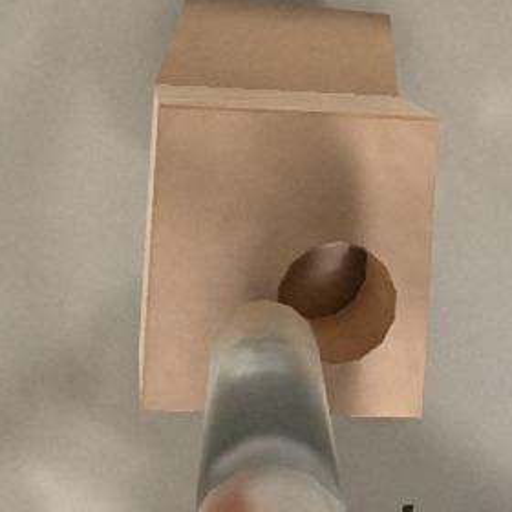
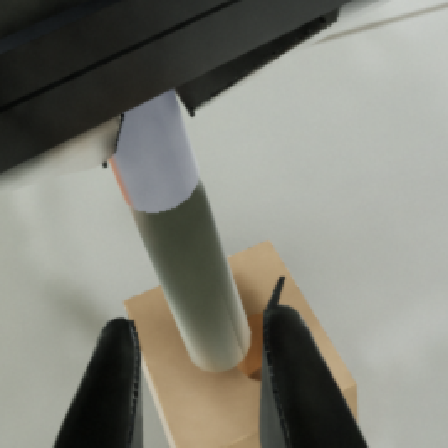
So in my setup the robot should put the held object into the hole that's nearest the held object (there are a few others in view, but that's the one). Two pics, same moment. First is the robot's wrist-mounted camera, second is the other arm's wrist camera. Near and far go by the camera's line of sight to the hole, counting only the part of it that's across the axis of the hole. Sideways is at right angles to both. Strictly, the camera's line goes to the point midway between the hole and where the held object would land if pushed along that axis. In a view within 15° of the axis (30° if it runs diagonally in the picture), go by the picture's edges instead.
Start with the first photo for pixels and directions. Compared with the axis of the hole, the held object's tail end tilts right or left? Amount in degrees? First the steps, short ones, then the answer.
Leading end at (264, 351)
30 mm back along its center line: (267, 441)
If it were straight, that would be at (294, 441)
The difference has a component of 24.7 px left
At about 9.09 px/mm, that's 24.7 / 9.09 = 2.7 mm
Its tail end leans asin(2.7 / 30) = 5° that way, so its leading end points right
Final answer: left, 5°
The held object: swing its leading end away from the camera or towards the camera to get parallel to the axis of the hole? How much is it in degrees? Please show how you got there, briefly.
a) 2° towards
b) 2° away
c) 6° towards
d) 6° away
Leading end at (264, 351)
30 mm back along its center line: (267, 441)
If it were straight, that would be at (294, 441)
The difference has a component of 11.9 px towards the camera
At about 8.97 px/mm, that's 11.9 / 8.97 = 1.3 mm
Its tail end leans asin(1.3 / 30) = 2° that way, so its leading end points away from the camera
Final answer: a
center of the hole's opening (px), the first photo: (336, 303)
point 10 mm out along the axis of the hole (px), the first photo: (349, 323)
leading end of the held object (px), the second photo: (219, 342)
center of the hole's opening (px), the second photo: (268, 345)
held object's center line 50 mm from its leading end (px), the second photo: (165, 194)
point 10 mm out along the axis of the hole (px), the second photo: (264, 319)
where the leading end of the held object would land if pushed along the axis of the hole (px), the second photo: (226, 378)
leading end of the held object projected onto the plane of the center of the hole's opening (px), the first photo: (253, 321)
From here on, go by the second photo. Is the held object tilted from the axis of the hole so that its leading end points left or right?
right
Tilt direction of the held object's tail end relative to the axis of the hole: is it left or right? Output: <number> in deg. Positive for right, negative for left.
-5
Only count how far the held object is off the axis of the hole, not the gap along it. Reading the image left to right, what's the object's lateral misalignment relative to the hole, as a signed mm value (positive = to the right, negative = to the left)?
-10.9 mm
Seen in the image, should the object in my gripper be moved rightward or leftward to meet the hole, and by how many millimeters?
Rightward, 10.9 mm
